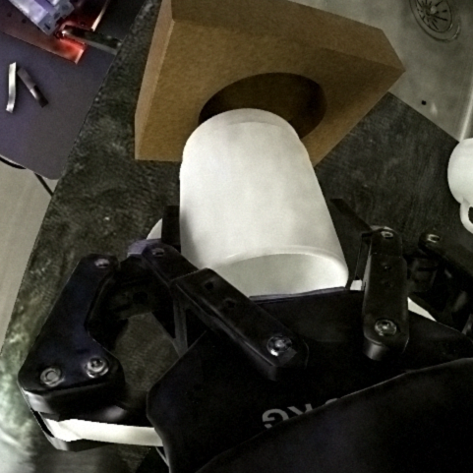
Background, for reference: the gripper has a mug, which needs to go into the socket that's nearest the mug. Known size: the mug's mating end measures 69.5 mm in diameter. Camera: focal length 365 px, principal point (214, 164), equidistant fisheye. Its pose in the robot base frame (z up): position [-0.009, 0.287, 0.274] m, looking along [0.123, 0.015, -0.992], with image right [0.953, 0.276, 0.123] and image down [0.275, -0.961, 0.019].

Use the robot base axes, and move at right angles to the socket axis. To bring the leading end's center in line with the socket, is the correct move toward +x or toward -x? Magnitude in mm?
11.1 mm +x
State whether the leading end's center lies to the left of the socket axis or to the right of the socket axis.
Left
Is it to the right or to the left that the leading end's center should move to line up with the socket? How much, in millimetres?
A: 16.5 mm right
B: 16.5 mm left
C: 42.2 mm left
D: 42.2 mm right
A
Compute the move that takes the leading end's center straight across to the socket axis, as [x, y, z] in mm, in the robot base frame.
[11.1, 10.4, 9.8]
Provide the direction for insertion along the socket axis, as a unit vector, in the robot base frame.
[-0.29, 0.80, -0.52]
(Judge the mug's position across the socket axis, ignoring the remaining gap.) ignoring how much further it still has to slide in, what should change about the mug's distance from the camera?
make it closer
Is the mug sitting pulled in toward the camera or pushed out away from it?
Pushed out away from the camera, 7.2 mm.
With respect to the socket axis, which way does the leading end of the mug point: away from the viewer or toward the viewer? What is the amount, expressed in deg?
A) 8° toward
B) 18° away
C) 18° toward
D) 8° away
B
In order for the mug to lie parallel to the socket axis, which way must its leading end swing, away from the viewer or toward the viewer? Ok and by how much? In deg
18° toward
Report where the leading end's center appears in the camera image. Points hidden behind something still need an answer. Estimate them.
(242, 156)
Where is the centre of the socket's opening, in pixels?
(263, 118)
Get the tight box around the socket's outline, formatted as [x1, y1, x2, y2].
[197, 72, 327, 153]
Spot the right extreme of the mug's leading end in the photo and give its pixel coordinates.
(299, 143)
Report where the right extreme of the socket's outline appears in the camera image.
(327, 105)
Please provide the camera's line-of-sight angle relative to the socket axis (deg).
55
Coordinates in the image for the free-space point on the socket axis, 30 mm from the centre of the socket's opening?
(275, 164)
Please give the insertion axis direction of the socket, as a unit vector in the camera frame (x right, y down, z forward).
[-0.12, -0.86, 0.49]
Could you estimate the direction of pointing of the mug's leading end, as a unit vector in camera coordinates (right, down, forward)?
[-0.06, -0.67, 0.74]
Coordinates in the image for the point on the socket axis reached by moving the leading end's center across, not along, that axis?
(270, 143)
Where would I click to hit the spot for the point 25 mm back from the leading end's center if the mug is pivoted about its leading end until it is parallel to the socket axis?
(249, 197)
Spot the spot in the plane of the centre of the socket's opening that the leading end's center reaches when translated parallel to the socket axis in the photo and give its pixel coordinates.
(237, 131)
